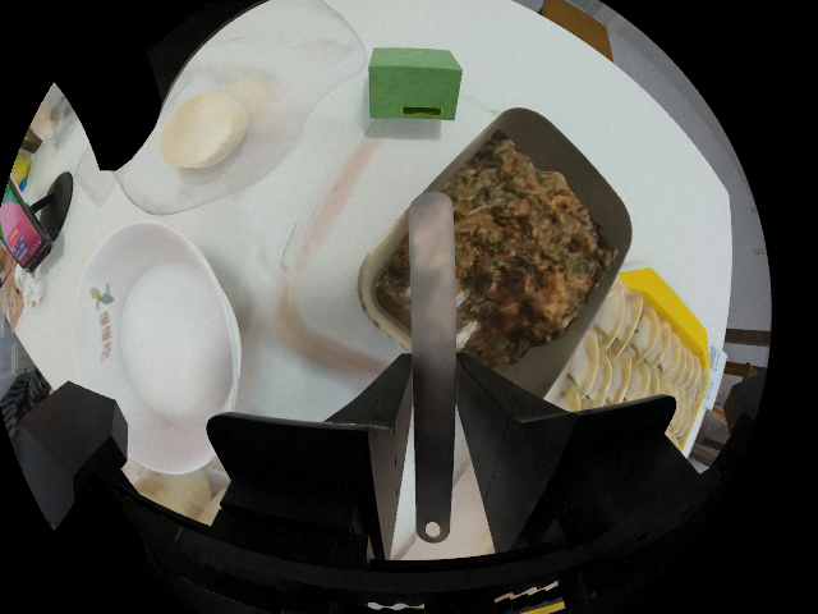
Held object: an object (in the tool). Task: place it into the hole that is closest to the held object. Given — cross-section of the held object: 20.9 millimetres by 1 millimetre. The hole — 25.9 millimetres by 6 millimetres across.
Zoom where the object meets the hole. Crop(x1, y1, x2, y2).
crop(270, 50, 630, 410)
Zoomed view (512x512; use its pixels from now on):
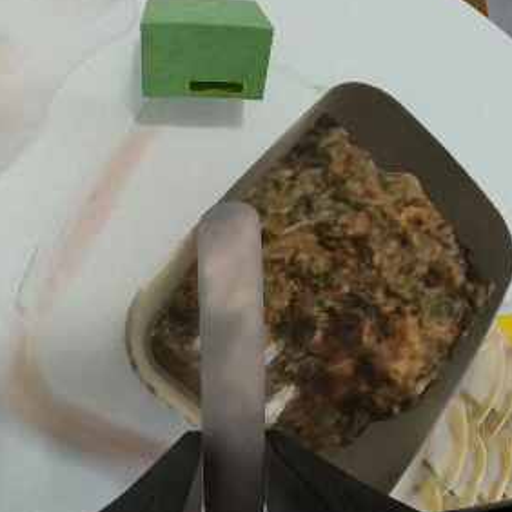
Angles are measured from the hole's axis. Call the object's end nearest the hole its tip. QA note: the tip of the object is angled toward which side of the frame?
Right
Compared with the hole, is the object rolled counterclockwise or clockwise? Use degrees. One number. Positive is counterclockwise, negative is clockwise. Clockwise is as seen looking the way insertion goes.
19
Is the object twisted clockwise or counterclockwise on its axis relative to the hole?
Counterclockwise
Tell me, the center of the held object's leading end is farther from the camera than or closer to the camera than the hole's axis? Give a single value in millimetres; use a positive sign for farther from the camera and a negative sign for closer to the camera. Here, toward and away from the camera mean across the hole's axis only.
3
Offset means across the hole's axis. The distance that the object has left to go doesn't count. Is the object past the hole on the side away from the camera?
Yes
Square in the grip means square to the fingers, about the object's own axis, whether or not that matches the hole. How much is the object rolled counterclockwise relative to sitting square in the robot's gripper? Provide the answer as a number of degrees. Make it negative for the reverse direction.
16
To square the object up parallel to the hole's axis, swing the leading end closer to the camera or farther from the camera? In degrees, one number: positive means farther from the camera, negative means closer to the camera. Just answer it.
6
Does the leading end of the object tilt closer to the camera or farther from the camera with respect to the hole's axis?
Closer
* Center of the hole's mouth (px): (216, 86)
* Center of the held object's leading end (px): (227, 201)
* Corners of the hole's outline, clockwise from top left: (189, 80), (243, 83), (242, 93), (189, 91)
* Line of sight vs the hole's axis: 26°
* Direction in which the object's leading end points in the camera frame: [0.01, -0.94, 0.34]
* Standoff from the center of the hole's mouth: 85 mm
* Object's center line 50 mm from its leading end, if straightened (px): (242, 326)
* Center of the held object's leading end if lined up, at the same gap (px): (234, 194)
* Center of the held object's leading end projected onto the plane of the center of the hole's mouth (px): (211, 92)
